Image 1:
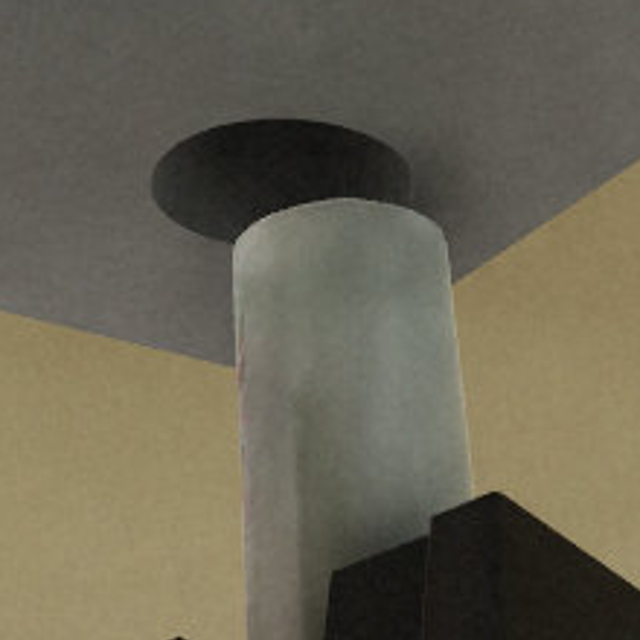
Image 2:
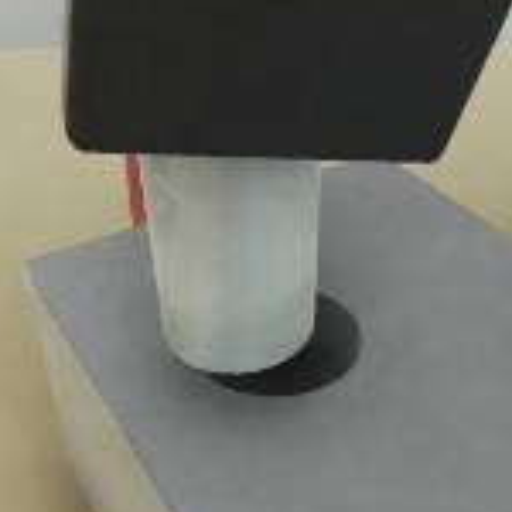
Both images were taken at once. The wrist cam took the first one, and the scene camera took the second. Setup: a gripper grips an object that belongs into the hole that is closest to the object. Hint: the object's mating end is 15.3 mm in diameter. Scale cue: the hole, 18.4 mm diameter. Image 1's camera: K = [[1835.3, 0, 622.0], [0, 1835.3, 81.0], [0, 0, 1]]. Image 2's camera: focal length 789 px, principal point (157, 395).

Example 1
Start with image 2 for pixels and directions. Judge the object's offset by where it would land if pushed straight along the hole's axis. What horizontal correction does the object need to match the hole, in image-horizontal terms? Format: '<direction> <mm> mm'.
right 3 mm

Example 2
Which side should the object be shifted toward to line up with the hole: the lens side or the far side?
the far side

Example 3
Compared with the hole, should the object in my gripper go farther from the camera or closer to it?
It should go farther from the camera.

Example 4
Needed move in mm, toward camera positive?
-3 mm

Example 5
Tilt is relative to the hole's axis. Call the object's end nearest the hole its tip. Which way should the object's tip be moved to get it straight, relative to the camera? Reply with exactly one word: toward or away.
toward

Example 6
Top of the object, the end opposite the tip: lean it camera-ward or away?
Away

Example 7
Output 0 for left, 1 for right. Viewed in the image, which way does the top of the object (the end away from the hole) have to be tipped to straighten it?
1

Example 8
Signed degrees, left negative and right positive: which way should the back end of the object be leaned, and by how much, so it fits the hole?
+2°
